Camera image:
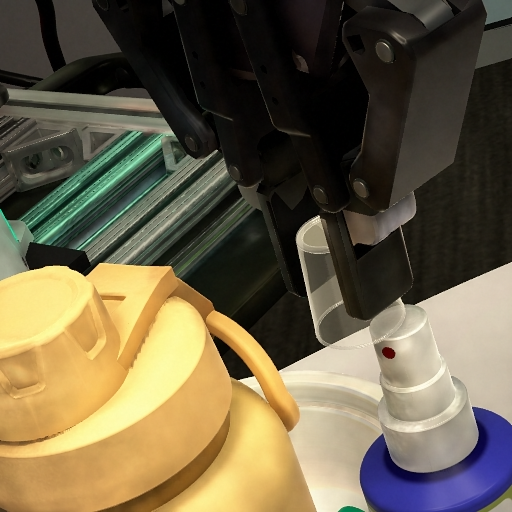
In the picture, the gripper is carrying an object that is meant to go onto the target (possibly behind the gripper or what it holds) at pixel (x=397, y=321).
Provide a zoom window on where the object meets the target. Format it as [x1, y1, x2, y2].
[250, 170, 480, 400]
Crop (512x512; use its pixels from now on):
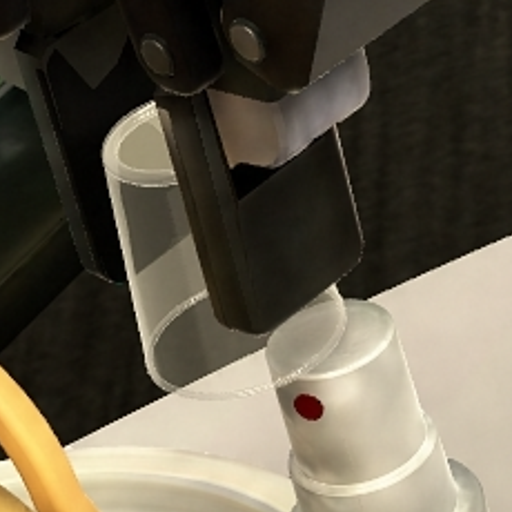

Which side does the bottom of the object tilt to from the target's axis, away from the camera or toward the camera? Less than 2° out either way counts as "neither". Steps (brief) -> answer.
If it were straight, the object would be seen about 57° from end-on
It's seen about 57° from end-on
Its upper end leans 57 - 57 = 0°
So: neither

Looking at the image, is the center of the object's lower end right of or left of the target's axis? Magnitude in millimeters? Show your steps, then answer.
Bottom at (246, 338), target at (328, 336)
Gap along the axis ≈ 1.4 mm
Pushed straight on, it lands at (248, 346)
Its miss has a component of 79.3 px left
Scale that way ≈ 7.58 px/mm
Offset = 79.3 / 7.58 = 10.5 mm
So: 10.5 mm left

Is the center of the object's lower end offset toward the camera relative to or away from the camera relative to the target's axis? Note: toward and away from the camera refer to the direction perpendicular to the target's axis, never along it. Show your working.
Bottom at (246, 338), target at (328, 336)
Gap along the axis ≈ 1.4 mm
Pushed straight on, it lands at (248, 346)
Its miss has a component of 13.7 px away from the camera
Scale that way ≈ 4.17 px/mm
Offset = 13.7 / 4.17 = 3.3 mm
So: away

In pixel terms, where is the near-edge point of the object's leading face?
(262, 394)

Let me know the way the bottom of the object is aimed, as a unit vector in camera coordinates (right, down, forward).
[0.29, 0.82, 0.49]

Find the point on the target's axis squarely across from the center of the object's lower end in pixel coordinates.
(326, 327)
